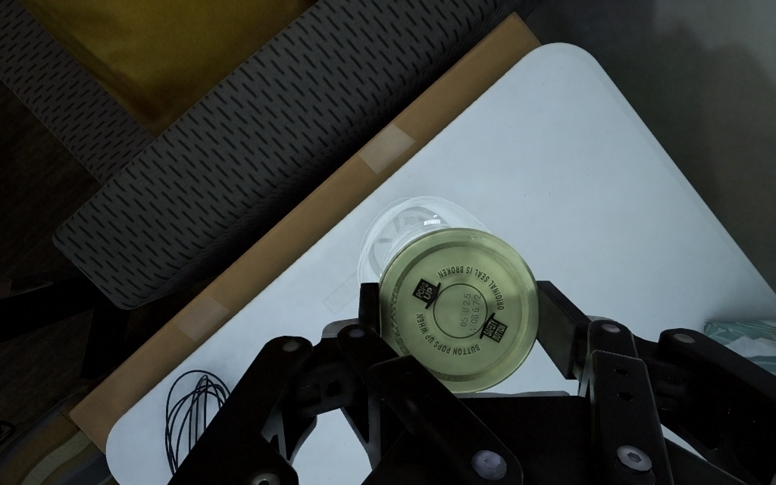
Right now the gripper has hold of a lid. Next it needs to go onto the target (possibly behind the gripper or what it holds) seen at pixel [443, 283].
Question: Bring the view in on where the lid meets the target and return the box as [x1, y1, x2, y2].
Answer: [330, 150, 610, 430]
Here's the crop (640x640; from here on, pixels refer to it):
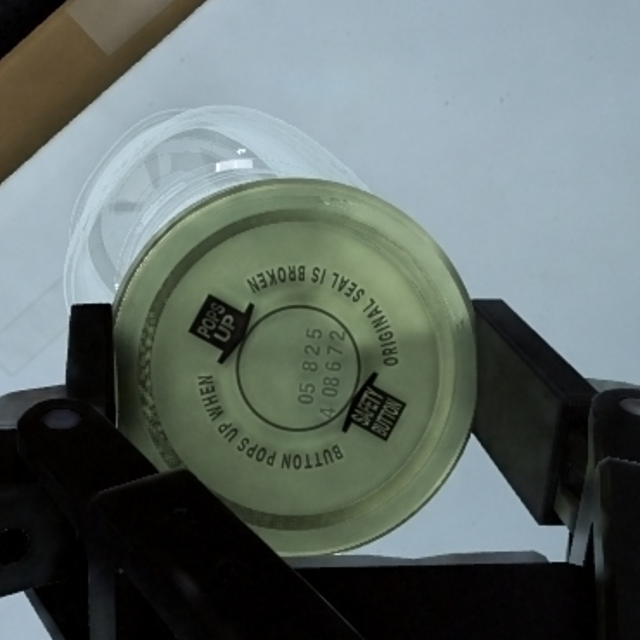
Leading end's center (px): [283, 359]
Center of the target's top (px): [260, 306]
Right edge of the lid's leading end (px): [460, 357]
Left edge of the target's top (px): [126, 307]
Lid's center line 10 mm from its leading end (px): [296, 369]
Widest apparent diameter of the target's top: 266 px
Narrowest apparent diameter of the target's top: 257 px
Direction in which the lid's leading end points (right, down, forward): [-0.05, 0.00, 1.00]
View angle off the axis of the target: 15°
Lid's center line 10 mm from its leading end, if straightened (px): [295, 374]
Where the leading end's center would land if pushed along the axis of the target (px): [250, 318]
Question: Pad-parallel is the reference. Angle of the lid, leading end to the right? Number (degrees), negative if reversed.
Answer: -1
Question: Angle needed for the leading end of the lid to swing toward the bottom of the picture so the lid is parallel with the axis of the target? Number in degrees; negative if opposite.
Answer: -5
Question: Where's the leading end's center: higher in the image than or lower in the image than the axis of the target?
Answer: Lower
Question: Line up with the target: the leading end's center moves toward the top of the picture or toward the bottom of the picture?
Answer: Up
